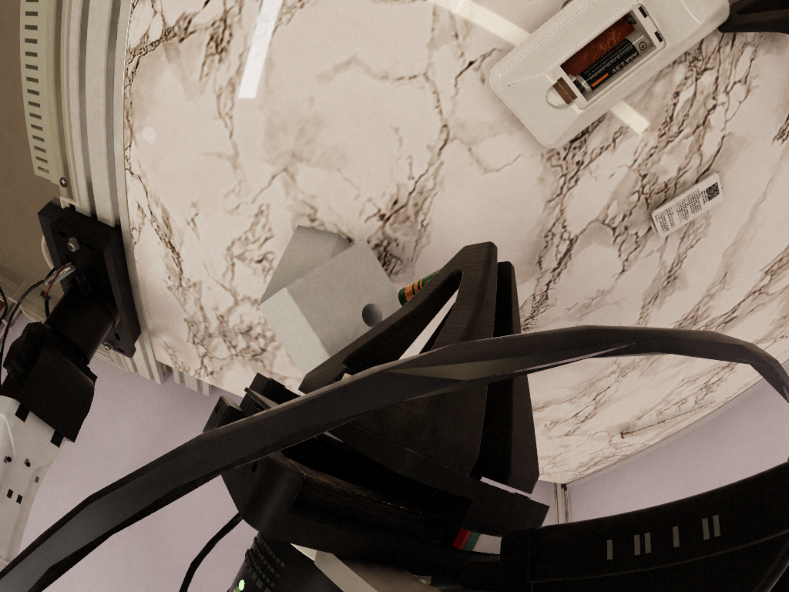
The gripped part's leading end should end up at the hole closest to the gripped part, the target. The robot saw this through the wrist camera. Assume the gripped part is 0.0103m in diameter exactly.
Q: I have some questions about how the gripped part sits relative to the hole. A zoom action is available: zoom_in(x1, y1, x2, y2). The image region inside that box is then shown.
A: zoom_in(330, 270, 430, 370)
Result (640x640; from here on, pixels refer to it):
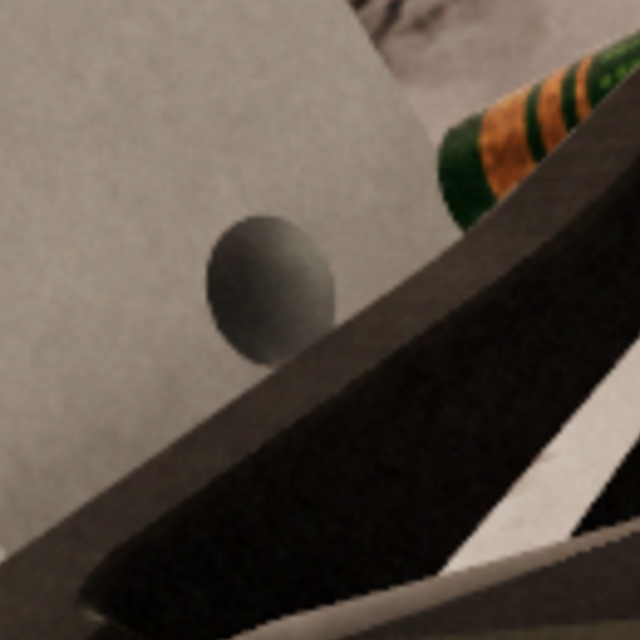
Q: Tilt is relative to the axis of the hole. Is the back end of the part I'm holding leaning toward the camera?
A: No.
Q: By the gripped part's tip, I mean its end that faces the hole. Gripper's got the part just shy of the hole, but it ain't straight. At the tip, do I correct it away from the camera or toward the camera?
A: Away
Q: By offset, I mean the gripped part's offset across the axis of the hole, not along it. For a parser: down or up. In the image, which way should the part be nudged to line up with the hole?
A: down
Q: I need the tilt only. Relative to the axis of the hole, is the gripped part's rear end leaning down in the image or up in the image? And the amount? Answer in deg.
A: Up, 5 degrees
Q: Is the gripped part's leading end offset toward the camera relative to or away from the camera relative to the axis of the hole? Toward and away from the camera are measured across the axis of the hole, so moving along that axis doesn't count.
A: Toward
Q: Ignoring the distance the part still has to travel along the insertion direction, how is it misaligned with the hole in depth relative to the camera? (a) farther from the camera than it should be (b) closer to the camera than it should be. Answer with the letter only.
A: b
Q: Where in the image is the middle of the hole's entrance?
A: [272, 291]
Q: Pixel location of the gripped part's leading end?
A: [478, 196]
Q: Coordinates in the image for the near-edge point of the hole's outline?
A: [210, 313]
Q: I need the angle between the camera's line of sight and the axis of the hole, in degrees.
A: 35 degrees
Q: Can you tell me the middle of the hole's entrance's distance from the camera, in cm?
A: 18.6 cm
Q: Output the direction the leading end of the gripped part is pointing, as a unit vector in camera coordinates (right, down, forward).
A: [-0.69, 0.35, 0.63]
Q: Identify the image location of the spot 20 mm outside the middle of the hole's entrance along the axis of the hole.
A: [426, 239]
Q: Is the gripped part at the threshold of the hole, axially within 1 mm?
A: No
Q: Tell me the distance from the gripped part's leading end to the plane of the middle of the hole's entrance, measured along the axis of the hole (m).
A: 0.0293 m
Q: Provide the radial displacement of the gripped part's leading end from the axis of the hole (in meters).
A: 0.0027 m
